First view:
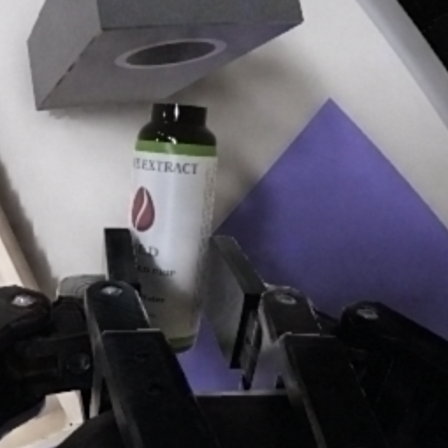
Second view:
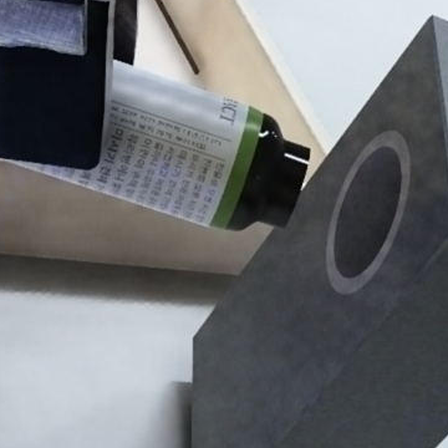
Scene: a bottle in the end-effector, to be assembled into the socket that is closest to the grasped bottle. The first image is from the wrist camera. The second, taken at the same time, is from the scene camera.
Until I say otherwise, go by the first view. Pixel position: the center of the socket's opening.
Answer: (170, 54)

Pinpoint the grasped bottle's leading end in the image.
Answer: (179, 105)

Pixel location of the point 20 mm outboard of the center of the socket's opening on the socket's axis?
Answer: (181, 123)

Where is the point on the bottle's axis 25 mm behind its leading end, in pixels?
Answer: (172, 193)

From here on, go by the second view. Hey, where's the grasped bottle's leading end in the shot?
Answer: (295, 188)

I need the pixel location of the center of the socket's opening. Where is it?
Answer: (366, 212)

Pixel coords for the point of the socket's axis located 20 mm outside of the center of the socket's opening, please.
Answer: (272, 180)

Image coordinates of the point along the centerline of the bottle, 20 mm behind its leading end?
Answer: (193, 154)

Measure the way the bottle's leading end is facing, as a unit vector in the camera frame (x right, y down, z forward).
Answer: [0.93, 0.31, 0.17]

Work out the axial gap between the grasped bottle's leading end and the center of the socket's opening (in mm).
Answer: 15

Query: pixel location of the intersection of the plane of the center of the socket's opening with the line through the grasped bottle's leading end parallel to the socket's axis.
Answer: (366, 212)

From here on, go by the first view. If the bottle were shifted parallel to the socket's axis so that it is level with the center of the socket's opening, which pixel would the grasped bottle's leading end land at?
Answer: (170, 54)

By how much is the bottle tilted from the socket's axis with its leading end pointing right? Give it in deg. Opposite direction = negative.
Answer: 13

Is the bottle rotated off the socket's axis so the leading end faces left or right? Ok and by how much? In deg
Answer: 13° right

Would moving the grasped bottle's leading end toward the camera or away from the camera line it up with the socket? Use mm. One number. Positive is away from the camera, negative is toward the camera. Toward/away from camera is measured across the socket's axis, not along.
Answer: 0

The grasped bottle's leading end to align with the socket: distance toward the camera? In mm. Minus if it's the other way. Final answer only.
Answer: 0

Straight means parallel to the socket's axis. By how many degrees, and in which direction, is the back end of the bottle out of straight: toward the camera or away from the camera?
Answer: 5°, away from the camera

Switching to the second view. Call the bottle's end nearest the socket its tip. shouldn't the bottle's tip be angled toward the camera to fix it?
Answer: no

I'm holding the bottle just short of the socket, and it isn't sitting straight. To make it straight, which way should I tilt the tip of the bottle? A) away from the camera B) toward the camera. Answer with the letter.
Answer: A
